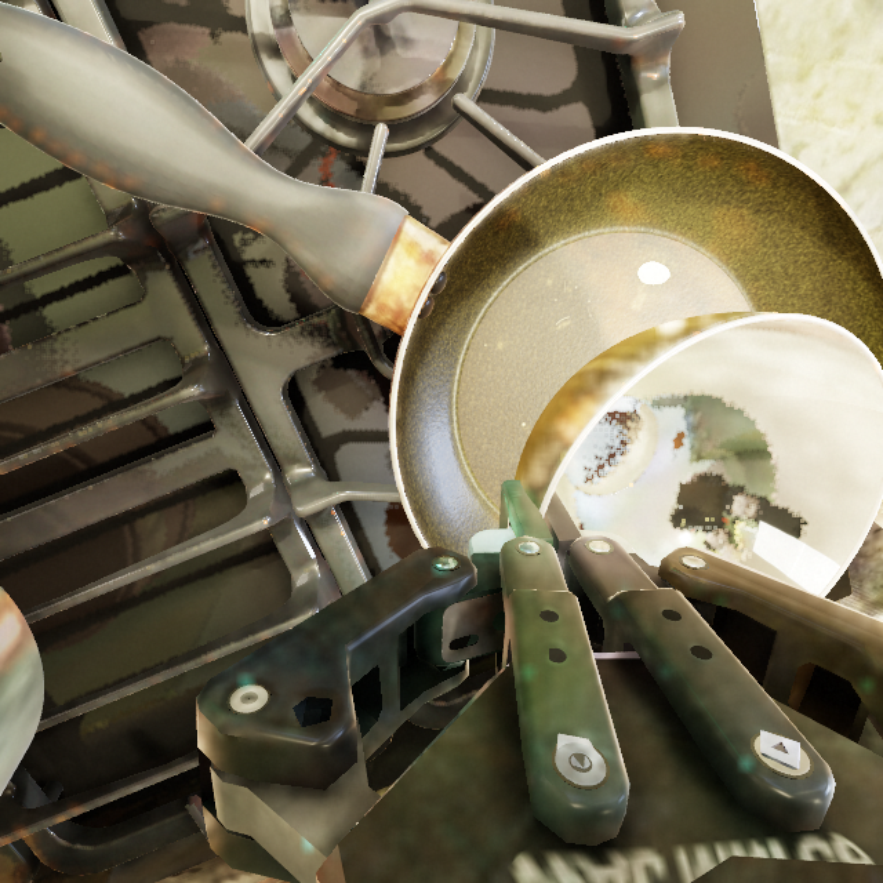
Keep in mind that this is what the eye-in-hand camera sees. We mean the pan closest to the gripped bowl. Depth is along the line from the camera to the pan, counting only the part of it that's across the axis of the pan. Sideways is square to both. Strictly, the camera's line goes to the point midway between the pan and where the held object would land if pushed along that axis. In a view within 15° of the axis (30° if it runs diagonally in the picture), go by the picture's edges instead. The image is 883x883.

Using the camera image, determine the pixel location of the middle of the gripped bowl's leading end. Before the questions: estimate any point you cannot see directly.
[610, 447]
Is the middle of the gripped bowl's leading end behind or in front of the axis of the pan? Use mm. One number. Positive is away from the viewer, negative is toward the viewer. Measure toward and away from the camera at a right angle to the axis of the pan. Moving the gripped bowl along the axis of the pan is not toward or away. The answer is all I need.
-11.7
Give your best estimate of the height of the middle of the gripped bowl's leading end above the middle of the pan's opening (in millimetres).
5.0
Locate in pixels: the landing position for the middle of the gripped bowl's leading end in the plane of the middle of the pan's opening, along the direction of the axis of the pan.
[605, 443]
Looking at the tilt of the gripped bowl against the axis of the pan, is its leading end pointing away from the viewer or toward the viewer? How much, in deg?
12 deg toward
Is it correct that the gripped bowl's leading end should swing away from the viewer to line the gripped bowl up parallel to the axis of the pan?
yes
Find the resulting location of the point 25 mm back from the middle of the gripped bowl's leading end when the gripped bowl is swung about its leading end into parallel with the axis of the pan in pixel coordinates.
[641, 469]
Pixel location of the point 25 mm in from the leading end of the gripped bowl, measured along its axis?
[651, 476]
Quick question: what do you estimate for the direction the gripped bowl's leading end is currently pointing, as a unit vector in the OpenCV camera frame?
[-0.30, -0.39, 0.87]
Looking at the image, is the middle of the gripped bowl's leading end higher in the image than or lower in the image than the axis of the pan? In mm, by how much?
17.0 mm lower
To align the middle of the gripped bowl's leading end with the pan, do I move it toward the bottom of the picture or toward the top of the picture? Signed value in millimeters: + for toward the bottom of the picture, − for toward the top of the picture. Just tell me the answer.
-17.0
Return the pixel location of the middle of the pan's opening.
[654, 420]
